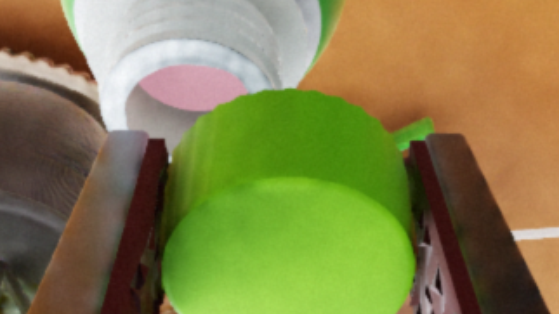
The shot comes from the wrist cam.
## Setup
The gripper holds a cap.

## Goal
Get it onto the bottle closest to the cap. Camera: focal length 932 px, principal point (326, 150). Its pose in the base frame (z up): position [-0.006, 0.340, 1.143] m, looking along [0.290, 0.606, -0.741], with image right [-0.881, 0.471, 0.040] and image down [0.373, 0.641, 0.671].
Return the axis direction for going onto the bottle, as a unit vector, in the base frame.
[0.00, 0.00, -1.00]
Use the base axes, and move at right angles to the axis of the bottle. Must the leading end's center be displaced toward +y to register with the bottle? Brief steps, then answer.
Move to the right ≈ -13.7 mm, along [-0.83, 0.56, 0.00]
Move away from the viewer ≈ 0.8 mm, along [0.56, 0.83, 0.00]
y: -13.7 × 0.56 + 0.8 × 0.83 = -7.0 mm
Answer: no
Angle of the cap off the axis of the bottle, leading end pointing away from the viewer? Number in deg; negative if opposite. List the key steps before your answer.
If it were straight, the cap would be seen about 44° from end-on
It's seen about 40° from end-on
Its back end leans 44 - 40 = 4° toward the viewer, so its leading end points away from the viewer
Answer: 4
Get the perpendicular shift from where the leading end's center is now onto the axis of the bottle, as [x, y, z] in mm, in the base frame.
[11.8, -6.9, 0.0]
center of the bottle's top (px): (189, 111)
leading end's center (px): (287, 188)
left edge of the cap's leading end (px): (165, 182)
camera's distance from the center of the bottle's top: 13.5 cm
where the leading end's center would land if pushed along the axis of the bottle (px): (286, 111)
